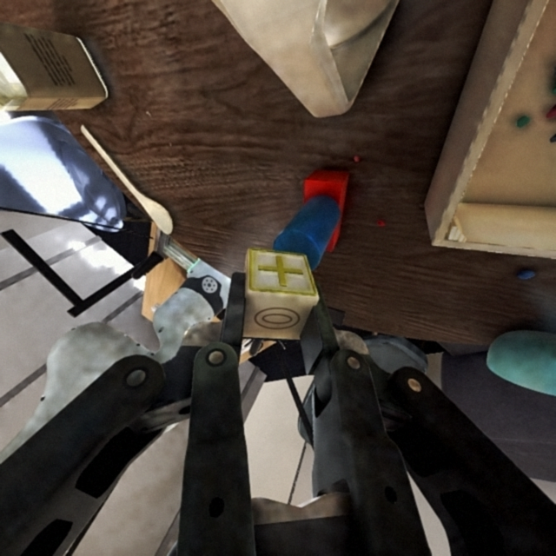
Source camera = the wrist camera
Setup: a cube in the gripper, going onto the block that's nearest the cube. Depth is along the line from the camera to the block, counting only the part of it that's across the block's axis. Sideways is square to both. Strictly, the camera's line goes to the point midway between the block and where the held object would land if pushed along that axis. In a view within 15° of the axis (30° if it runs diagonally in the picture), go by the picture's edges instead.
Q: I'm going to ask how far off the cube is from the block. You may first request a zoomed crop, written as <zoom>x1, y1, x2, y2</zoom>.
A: <zoom>220, 200, 370, 350</zoom>
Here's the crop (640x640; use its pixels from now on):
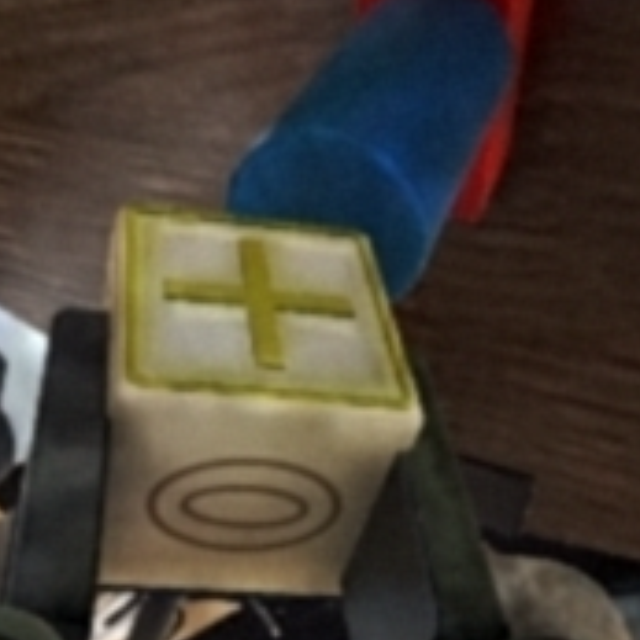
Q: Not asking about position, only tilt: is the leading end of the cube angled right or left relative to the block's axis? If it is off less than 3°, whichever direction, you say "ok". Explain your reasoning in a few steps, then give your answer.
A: Leading end at (222, 314)
20 mm back along its center line: (231, 431)
If it were straight, that would be at (146, 422)
The difference has a component of 75.1 px right
At about 9.22 px/mm, that's 75.1 / 9.22 = 8.1 mm
Its rear end leans asin(8.1 / 20) = 24° that way, so its leading end points left
Answer: left
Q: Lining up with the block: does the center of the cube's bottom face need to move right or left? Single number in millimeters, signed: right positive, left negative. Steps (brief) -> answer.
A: Leading end at (222, 314), block at (320, 232)
Gap along the axis ≈ 21.5 mm
Pushed straight on, it lands at (286, 224)
Its miss has a component of 33.2 px left
Scale that way ≈ 7.17 px/mm
Offset = 33.2 / 7.17 = 4.6 mm
Answer: 4.6
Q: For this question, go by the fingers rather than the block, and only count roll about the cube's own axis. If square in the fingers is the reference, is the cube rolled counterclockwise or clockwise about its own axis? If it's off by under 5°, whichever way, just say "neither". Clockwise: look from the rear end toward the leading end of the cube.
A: neither
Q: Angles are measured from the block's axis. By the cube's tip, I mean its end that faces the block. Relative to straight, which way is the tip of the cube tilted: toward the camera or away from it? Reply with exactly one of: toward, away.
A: away
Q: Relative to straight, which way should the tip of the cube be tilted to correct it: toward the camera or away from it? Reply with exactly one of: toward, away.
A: toward
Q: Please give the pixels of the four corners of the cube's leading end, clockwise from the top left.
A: (117, 191), (371, 226), (307, 413), (91, 391)
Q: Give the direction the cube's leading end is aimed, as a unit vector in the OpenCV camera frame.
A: [-0.07, -0.65, 0.76]
